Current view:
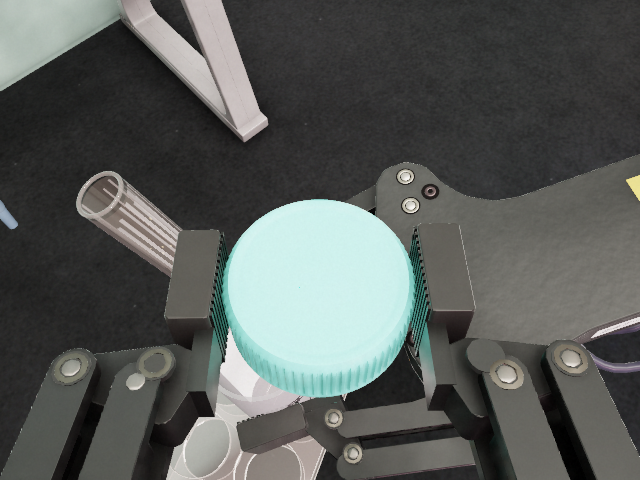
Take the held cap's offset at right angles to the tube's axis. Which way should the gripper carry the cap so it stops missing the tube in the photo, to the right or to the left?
It should carry it to the left.

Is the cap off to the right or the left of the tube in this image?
The right

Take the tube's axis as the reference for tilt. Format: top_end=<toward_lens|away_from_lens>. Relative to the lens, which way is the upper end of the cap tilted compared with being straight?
top_end=away_from_lens

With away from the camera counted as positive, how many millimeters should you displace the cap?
7 mm

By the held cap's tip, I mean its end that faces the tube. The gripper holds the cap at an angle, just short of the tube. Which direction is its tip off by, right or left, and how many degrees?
Left, 1.7 degrees
